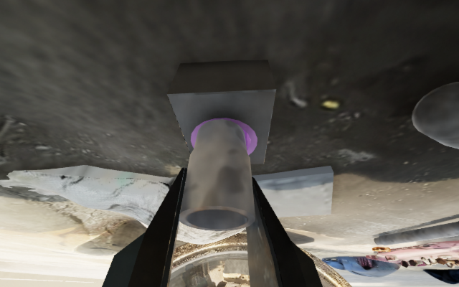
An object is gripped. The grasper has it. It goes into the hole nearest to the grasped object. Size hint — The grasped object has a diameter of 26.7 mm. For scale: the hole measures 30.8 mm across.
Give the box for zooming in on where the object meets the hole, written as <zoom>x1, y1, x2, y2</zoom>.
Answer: <zoom>90, 30, 300, 240</zoom>
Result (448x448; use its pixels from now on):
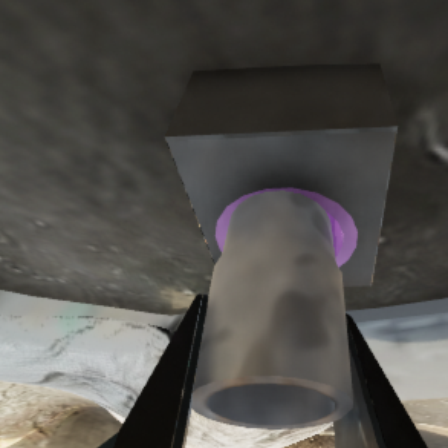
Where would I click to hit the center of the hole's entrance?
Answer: (286, 241)
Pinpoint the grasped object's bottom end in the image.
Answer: (280, 229)
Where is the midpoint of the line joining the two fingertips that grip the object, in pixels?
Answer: (272, 309)
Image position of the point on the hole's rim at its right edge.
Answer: (342, 244)
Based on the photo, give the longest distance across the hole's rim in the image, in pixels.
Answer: 114 px
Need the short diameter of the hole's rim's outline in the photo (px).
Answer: 74 px
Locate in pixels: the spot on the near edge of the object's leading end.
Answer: (282, 190)
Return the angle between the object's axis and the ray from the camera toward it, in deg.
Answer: 47°
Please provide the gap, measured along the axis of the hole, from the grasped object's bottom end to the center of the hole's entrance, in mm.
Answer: 7 mm
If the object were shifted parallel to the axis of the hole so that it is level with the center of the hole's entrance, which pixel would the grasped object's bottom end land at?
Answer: (281, 209)
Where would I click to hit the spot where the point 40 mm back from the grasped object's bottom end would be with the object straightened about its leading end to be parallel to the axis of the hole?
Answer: (269, 408)
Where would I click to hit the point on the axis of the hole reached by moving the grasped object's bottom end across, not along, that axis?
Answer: (285, 261)
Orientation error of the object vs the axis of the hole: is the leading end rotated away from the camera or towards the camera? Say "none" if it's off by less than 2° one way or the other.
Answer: none
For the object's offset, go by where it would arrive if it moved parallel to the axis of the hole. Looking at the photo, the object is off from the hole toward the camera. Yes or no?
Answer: Yes
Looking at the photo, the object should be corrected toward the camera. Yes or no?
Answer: No
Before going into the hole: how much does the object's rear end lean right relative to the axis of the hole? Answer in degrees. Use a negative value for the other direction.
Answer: +1
